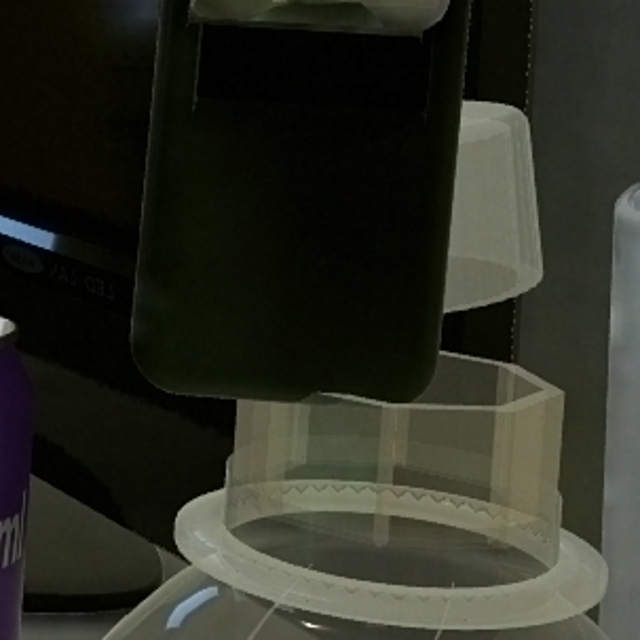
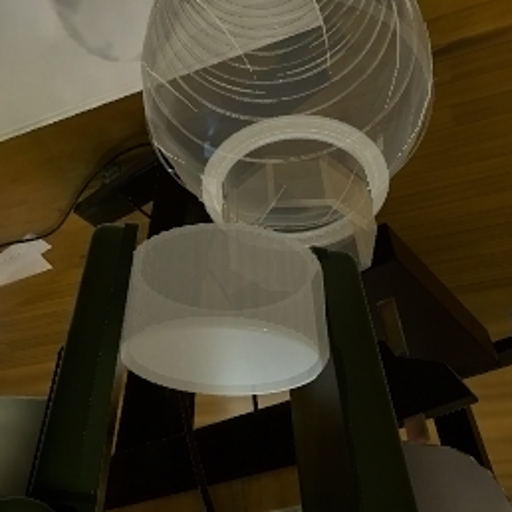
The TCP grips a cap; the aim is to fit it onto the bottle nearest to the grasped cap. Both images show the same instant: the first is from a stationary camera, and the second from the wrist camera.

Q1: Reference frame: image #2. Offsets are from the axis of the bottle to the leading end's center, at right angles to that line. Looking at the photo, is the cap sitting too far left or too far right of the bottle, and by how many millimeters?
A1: Too far left, 12 mm

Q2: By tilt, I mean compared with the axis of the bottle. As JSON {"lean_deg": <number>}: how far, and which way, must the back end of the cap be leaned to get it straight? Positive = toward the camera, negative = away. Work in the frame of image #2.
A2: {"lean_deg": 9}
